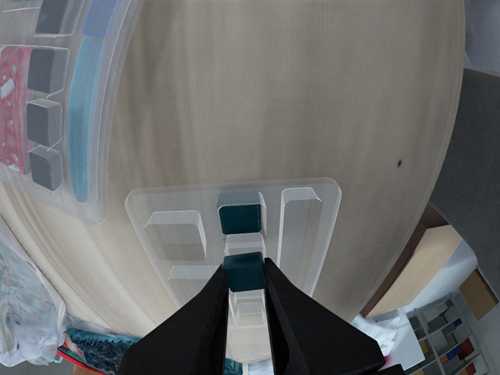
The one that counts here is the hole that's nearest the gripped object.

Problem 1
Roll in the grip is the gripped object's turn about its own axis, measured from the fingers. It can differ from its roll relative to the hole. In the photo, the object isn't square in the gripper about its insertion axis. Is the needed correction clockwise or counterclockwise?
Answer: Clockwise
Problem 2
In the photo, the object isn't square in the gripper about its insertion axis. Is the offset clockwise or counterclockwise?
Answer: Counterclockwise
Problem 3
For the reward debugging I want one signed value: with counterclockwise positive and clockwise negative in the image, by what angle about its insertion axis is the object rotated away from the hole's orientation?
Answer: 9°
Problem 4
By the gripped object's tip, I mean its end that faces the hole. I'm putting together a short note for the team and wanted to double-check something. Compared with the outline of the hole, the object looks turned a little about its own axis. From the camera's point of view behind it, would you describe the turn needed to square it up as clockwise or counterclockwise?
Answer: Clockwise
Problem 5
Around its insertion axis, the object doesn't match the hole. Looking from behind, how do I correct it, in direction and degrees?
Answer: Clockwise by 9°
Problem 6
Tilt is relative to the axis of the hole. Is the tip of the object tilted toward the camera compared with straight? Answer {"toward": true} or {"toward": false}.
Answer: {"toward": false}
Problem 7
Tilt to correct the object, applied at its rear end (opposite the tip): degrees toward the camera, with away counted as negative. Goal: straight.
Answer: -10°
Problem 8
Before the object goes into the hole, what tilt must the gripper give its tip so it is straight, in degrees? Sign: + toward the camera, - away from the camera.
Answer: +10°
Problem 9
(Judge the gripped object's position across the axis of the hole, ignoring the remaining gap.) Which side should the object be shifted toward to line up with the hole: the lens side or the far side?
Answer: the far side
